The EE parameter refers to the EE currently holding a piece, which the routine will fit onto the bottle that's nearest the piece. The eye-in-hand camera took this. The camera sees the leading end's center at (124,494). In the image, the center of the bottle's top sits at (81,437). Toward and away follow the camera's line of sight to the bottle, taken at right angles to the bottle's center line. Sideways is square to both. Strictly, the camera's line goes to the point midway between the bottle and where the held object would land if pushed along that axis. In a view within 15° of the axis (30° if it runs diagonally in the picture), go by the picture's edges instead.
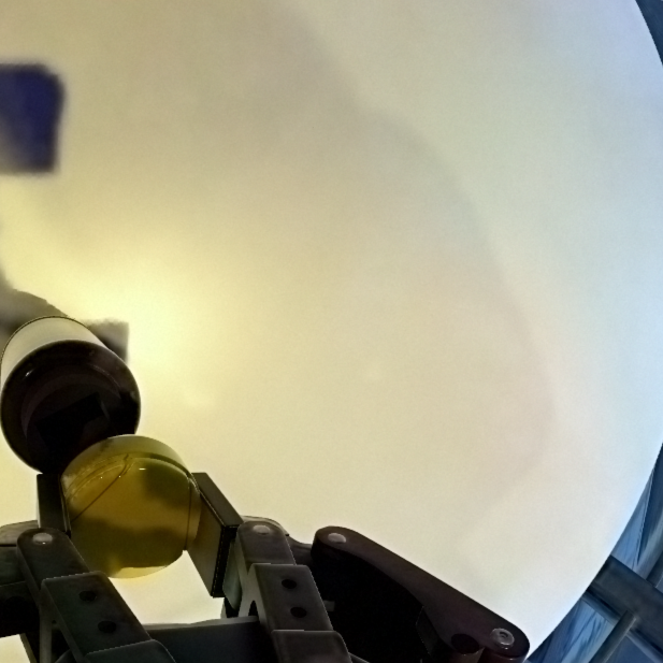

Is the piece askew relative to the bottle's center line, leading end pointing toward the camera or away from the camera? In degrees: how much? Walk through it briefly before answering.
If it were straight, the piece would be seen about 27° from end-on
It's seen about 36° from end-on
Its back end leans 36 - 27 = 9° away from the camera, so its leading end points toward the camera
So: 9° toward

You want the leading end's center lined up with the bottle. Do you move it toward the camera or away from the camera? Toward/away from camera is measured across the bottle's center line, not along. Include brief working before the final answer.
Leading end at (124,494), bottle at (81,437)
Gap along the axis ≈ 10.8 mm
Pushed straight on, it lands at (117,480)
Its miss has a component of 54.0 px away from the camera
Scale that way ≈ 3.01 px/mm
Offset = 54.0 / 3.01 = 17.9 mm
So: toward
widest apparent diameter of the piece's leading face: 135 px
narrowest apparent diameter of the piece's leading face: 110 px
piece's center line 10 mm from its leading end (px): (130,514)
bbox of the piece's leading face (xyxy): [56, 434, 189, 547]
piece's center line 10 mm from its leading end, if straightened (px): (130,509)
